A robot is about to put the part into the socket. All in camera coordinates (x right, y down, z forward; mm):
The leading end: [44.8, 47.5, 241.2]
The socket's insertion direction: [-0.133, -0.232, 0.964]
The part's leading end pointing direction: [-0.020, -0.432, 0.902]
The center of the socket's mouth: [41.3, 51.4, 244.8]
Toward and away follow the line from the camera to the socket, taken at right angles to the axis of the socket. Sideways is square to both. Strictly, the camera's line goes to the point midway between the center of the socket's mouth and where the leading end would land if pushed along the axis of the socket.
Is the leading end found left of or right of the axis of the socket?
Right
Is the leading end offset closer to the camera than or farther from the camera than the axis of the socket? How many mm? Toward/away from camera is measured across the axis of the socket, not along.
2 mm closer
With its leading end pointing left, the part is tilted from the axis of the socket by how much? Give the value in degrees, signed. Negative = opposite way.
-12
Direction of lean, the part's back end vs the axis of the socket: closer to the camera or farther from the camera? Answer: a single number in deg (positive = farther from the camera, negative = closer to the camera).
6
